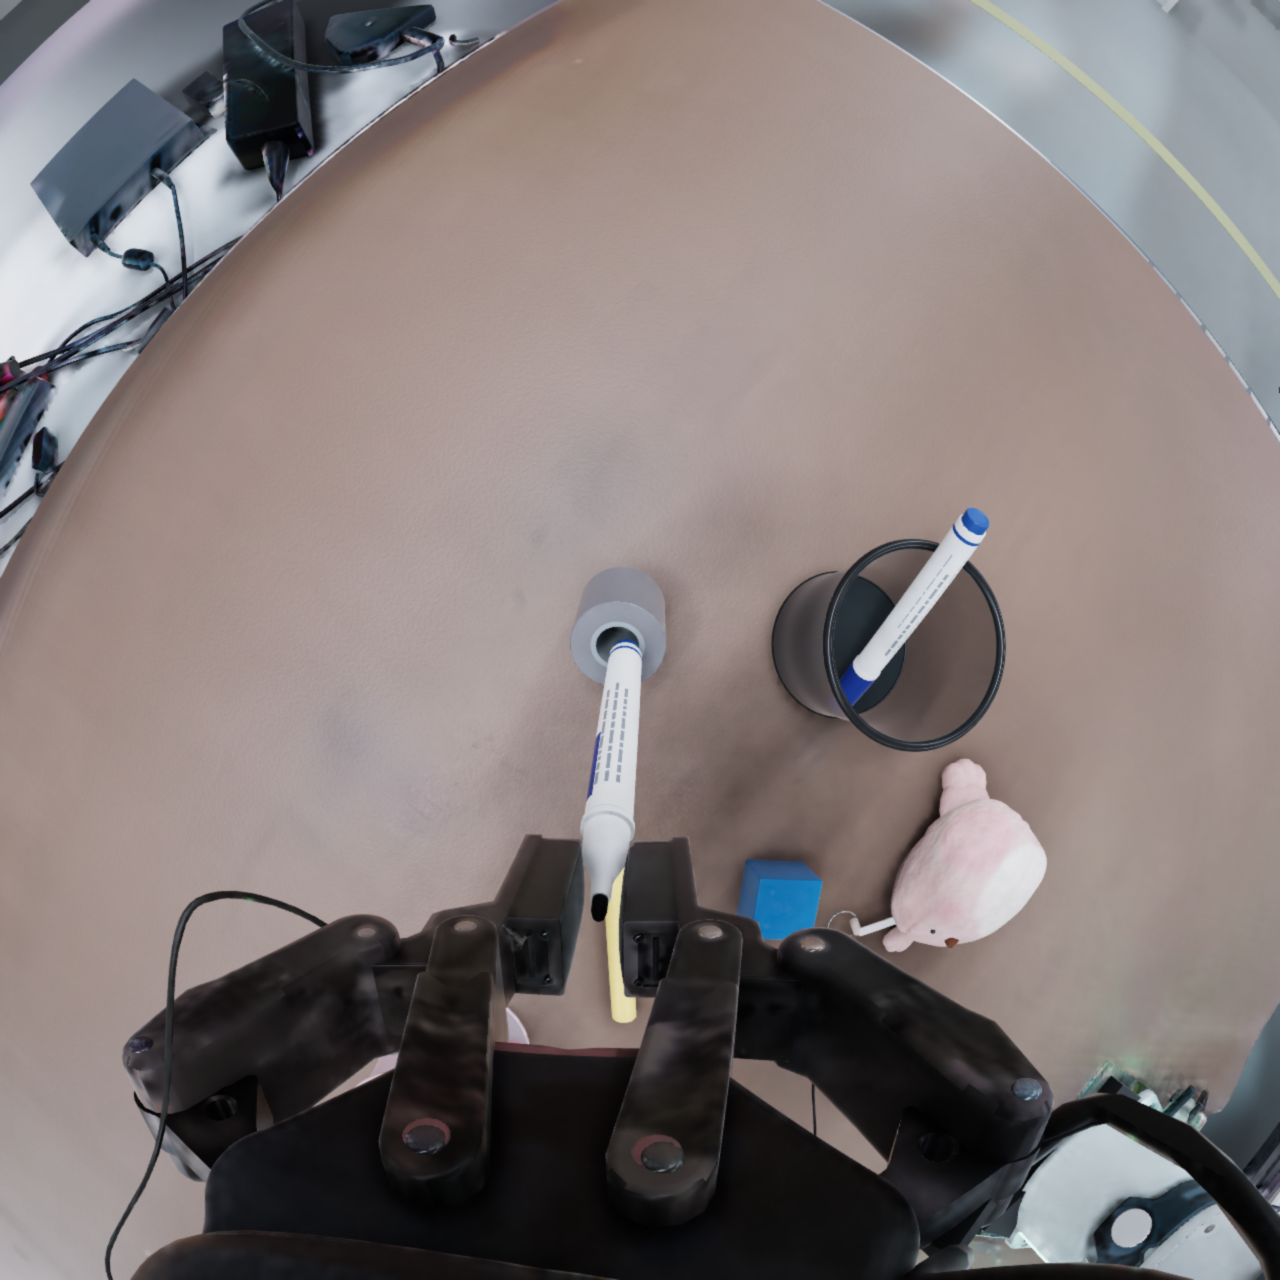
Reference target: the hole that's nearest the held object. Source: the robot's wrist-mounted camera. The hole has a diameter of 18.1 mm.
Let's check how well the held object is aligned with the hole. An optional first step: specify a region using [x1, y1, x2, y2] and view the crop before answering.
[570, 580, 690, 700]
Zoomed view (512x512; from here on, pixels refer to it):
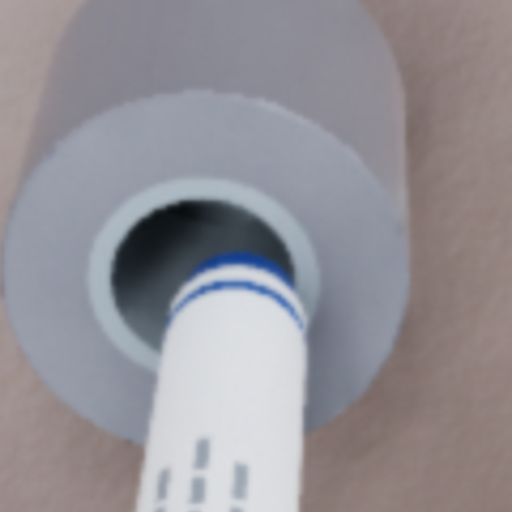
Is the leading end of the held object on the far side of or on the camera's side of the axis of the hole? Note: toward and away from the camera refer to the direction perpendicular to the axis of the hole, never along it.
far side
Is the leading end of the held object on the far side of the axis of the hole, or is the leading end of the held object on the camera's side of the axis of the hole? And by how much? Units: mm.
far side, 1.7 mm
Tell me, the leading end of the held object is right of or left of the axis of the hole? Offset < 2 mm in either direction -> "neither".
right
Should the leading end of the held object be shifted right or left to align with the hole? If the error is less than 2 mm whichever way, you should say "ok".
left
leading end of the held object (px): x=239, y=302
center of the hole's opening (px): x=203, y=282
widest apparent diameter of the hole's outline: 185 px
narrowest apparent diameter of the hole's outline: 163 px
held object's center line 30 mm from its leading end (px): x=223, y=459
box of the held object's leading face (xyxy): [181, 250, 298, 354]
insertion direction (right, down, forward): [0.02, -0.45, 0.89]
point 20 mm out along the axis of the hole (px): x=191, y=383
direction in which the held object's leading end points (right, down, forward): [0.03, -0.45, 0.89]
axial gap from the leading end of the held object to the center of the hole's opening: 0.2 mm
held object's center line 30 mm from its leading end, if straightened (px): x=225, y=461
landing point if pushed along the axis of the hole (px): x=240, y=301
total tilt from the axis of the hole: 1°
